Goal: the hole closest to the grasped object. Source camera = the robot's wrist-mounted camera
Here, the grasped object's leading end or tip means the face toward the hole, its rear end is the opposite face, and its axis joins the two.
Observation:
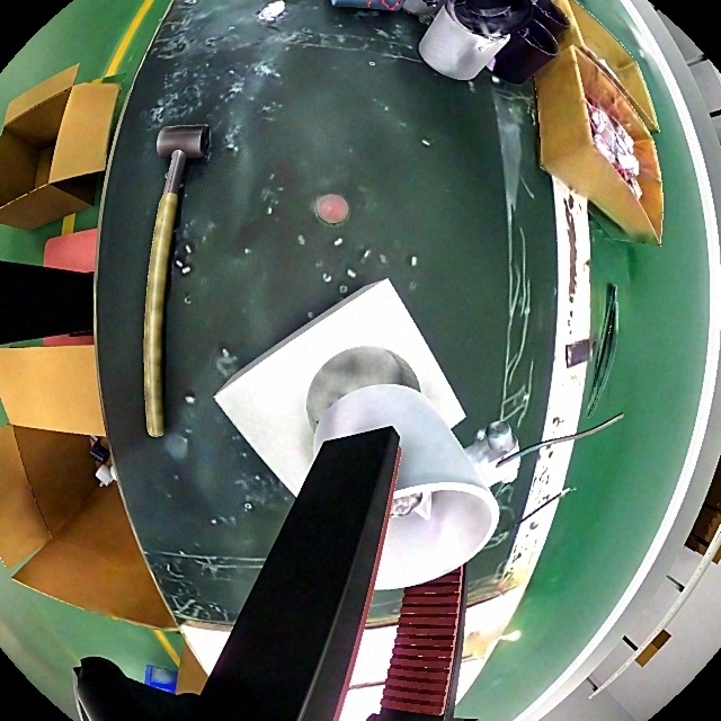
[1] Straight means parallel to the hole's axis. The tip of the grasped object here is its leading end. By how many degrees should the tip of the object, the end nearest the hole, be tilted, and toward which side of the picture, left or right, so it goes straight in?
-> 3° to the left
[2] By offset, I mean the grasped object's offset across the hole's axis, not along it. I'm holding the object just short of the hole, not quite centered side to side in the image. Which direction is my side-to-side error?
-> Rightward.
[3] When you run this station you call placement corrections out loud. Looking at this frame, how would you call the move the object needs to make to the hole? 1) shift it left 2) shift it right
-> 1
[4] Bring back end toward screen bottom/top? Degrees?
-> Toward screen top, 14°
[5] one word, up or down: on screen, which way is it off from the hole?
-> down
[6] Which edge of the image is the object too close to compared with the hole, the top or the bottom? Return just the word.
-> bottom
